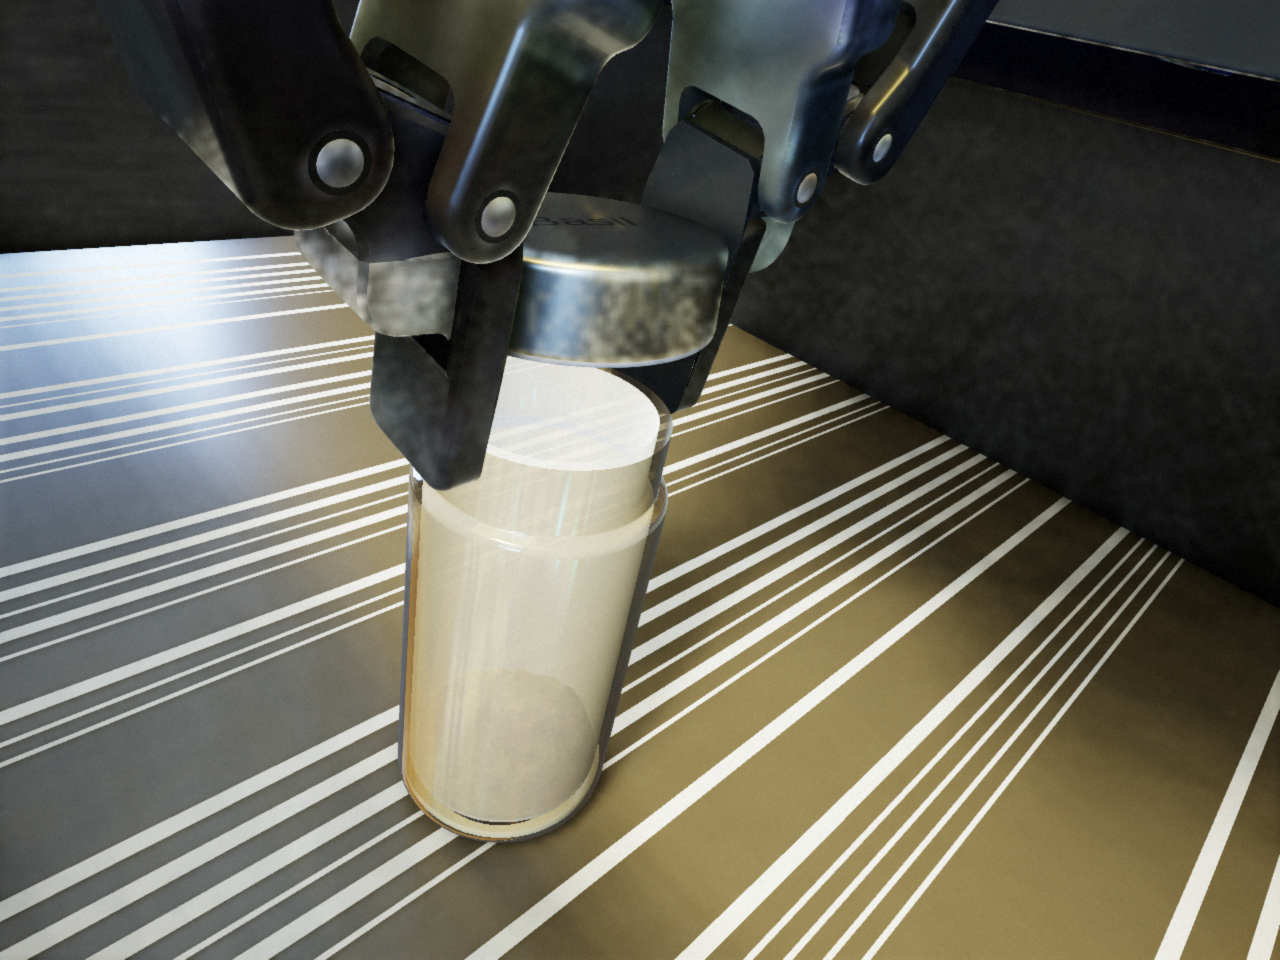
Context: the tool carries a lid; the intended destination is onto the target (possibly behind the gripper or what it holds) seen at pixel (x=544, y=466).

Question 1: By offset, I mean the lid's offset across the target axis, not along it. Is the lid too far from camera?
Yes
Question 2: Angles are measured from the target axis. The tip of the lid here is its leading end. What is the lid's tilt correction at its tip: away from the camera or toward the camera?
The tip needs 2.8° away from the camera.
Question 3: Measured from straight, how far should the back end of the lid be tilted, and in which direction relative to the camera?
2.8°, toward the camera
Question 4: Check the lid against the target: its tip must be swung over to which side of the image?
Left
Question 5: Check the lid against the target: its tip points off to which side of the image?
Right
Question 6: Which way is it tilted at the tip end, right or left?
right
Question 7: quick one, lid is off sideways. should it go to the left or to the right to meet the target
to the left
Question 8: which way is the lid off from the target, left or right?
right
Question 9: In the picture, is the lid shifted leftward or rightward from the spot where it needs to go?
It's shifted rightward.
